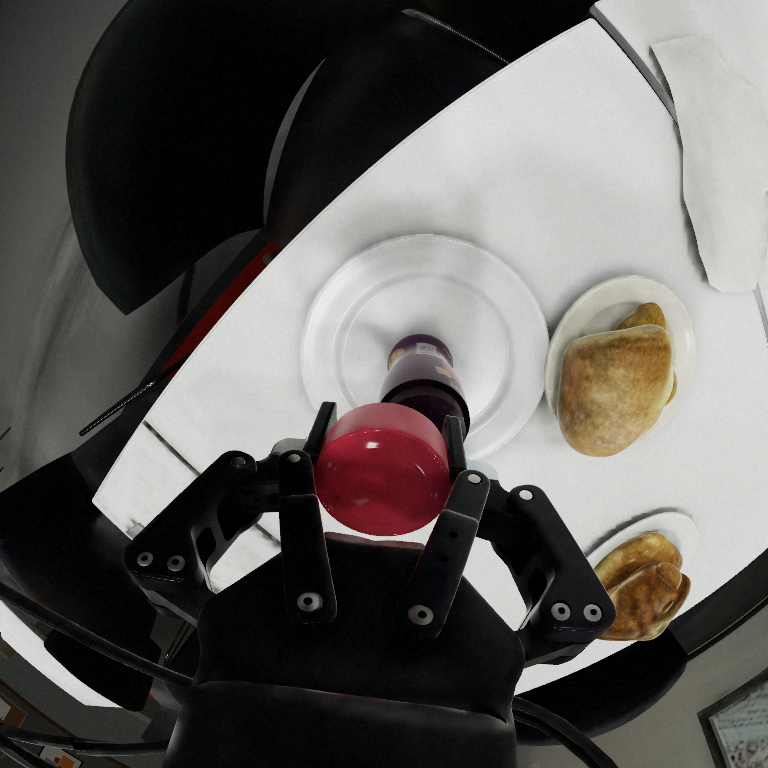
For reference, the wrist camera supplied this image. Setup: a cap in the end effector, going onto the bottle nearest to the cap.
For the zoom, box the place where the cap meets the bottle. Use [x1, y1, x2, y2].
[280, 320, 540, 580]
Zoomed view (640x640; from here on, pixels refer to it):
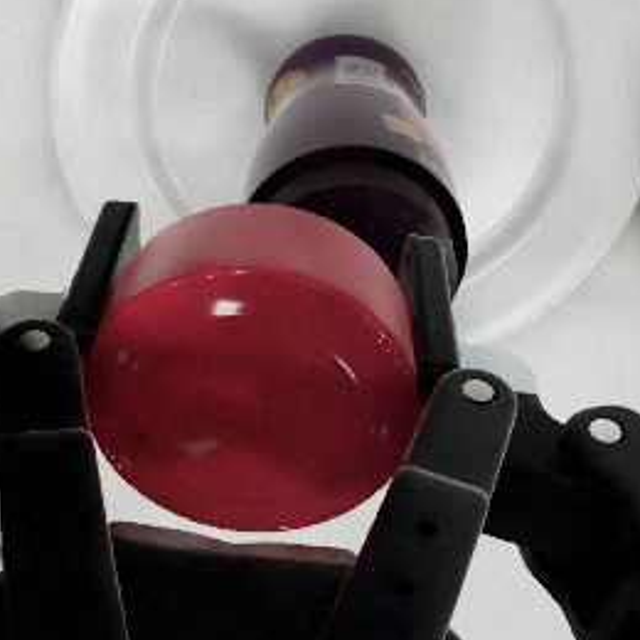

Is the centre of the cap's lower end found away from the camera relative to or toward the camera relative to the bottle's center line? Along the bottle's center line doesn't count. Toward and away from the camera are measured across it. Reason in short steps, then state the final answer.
Leading end at x=258, y=338, bottle at x=352, y=282
Gap along the axis ≈ 31.6 mm
Pushed straight on, it lands at x=270, y=250
Its miss has a component of 27.9 px toward the camera
Scale that way ≈ 4.48 px/mm
Offset = 27.9 / 4.48 = 6.2 mm
Answer: toward
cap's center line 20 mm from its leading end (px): x=249, y=411
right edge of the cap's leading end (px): x=408, y=344
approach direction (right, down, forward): [0.07, -0.37, 0.93]
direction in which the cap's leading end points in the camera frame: [0.07, -0.37, 0.92]
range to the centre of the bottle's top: 18.6 cm
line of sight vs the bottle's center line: 29 deg
